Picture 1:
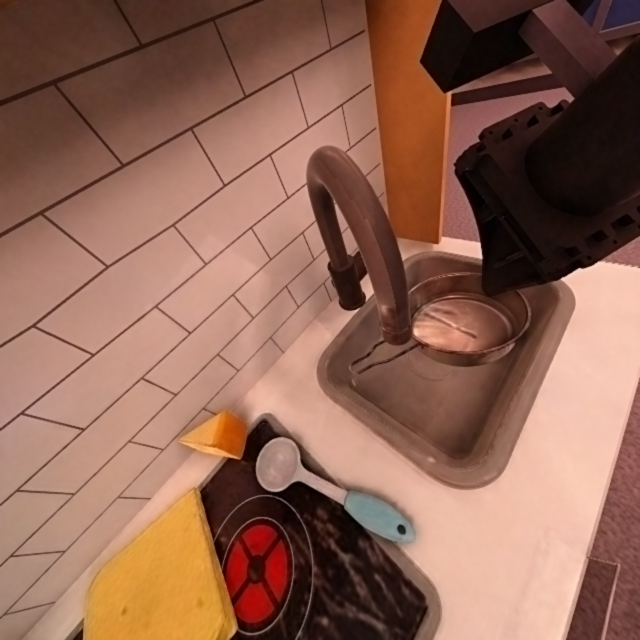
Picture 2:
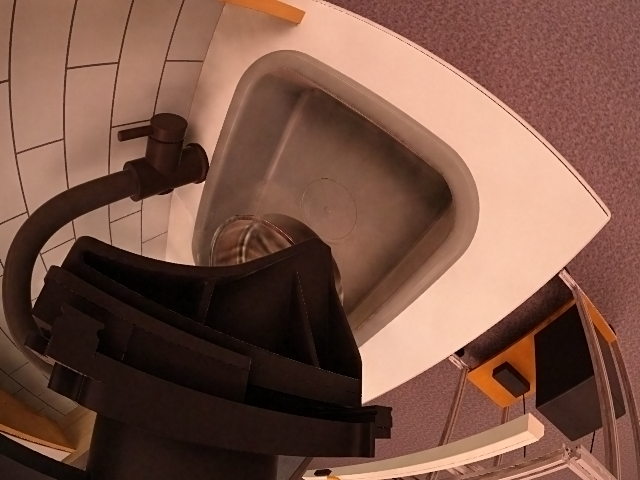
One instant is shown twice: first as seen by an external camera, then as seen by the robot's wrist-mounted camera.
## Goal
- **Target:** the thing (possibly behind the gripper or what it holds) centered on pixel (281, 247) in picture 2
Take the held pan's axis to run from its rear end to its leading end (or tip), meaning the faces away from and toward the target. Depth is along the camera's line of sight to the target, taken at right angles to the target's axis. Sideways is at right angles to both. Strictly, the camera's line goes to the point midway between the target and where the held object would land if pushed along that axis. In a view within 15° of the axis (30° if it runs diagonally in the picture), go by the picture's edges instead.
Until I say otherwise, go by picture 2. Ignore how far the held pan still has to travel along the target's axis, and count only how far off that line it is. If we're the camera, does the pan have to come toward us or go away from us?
away from us

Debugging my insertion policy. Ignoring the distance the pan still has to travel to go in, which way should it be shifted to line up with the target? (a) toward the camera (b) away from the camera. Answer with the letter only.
b

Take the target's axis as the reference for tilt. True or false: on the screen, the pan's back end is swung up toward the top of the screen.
True

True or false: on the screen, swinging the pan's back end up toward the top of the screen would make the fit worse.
True

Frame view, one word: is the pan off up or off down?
down

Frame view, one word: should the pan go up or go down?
up

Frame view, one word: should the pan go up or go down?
up
